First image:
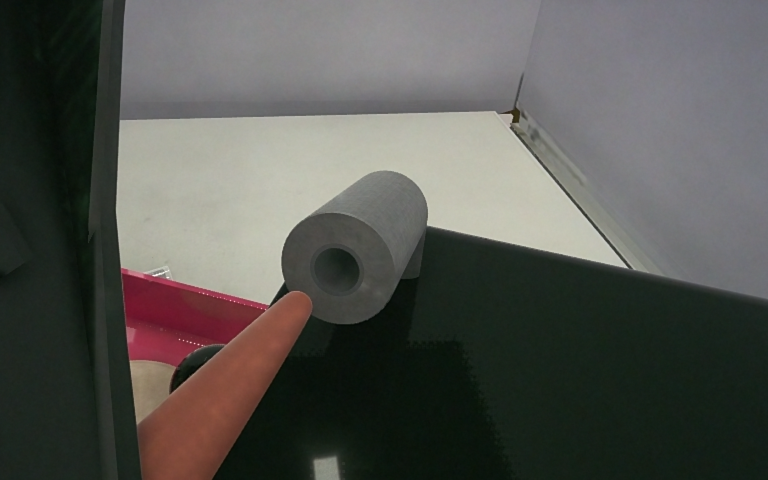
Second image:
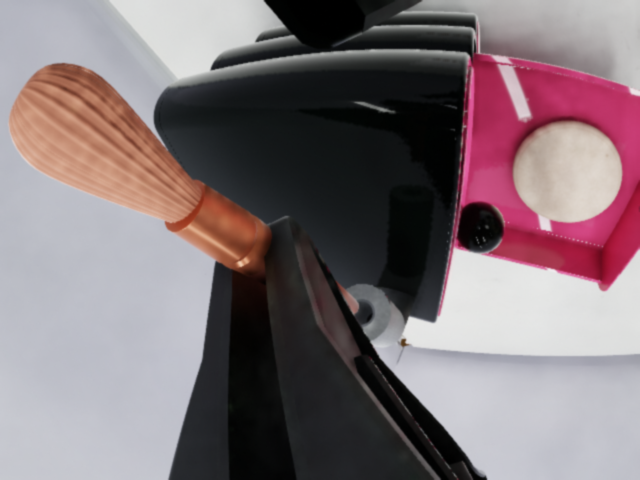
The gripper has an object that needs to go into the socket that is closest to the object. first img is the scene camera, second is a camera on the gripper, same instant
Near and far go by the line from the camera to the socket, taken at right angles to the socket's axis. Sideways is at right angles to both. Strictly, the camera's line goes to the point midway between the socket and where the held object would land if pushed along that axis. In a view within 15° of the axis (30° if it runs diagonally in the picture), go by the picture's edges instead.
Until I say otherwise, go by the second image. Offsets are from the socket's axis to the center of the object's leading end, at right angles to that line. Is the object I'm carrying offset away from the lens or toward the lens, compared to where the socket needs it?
It's offset toward the lens.
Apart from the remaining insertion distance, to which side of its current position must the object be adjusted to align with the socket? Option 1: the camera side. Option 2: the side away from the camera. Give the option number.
2
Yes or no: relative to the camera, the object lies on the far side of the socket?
No
